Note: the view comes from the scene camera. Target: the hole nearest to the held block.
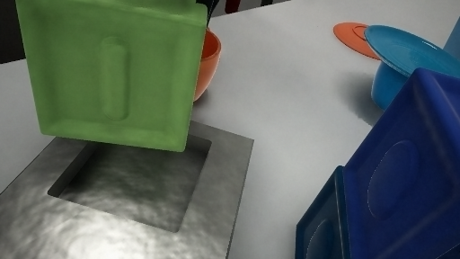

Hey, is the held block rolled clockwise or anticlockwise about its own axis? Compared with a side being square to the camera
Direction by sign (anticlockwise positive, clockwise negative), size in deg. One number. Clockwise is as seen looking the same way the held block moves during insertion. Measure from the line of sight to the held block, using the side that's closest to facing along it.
-11
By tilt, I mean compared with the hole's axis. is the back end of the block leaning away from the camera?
yes
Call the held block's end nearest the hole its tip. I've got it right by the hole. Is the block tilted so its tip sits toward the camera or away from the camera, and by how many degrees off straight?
Tip toward the camera, 7°
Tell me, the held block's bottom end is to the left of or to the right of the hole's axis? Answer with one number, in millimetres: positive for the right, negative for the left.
-4.9
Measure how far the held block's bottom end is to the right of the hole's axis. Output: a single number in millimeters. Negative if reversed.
-4.9
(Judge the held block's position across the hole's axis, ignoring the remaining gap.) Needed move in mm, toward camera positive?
17.4 mm
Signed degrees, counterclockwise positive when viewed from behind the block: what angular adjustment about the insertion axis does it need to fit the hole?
-13
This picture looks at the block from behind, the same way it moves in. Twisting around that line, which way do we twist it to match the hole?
Clockwise.
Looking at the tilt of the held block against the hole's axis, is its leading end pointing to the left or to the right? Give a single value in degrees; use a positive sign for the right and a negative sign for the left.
-2
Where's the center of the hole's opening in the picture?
(141, 163)
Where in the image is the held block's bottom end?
(129, 108)
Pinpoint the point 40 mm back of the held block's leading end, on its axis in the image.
(132, 21)
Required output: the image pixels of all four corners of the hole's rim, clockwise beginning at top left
(114, 110), (212, 141), (177, 235), (45, 193)
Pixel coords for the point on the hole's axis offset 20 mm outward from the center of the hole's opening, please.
(141, 133)
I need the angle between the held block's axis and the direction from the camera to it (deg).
56 deg
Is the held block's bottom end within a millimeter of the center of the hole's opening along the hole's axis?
no
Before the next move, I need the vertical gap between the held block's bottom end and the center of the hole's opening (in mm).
19.1 mm
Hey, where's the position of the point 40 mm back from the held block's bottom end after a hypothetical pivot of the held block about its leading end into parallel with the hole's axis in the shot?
(128, 26)
